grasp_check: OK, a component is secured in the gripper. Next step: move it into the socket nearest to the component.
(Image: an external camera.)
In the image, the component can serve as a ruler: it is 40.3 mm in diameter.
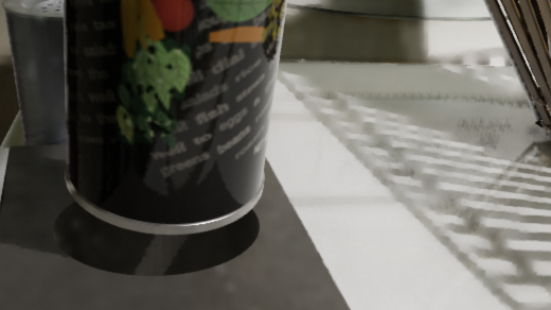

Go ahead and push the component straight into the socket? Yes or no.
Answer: No. Swing the component's top 3.3° left and 9.9° away from the camera, pivoting on its bottom. Move the component 0.17 cm left and 0.19 cm away from the camera. Then push it straight in.
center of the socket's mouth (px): [159, 223]
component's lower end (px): [166, 176]
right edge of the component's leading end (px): [262, 179]
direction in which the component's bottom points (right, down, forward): [-0.16, 0.82, 0.55]
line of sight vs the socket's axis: 62.5°
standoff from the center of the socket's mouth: 1.20 cm
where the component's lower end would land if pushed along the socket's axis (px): [167, 227]
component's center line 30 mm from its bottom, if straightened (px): [165, 33]
